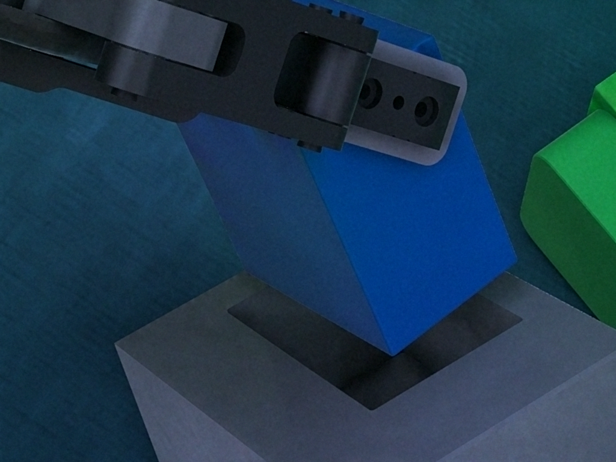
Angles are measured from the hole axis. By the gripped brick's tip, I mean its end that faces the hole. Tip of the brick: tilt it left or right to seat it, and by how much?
Left by 5°

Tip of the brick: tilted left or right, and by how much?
Right by 5°

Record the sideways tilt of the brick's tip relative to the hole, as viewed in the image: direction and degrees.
Right, 5°

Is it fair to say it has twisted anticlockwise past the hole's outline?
Yes

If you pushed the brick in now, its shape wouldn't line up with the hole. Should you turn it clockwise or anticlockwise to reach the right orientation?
Turn it clockwise.

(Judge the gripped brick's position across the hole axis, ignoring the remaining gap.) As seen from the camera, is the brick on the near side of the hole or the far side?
far

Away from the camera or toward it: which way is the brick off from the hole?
away

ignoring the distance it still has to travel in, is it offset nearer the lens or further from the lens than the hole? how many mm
further from the lens, 3.2 mm

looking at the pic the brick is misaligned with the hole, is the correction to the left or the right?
to the left

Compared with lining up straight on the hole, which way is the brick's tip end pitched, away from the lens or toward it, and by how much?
Away from the lens, 3°

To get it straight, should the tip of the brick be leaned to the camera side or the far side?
Lean it 3° to the camera side.
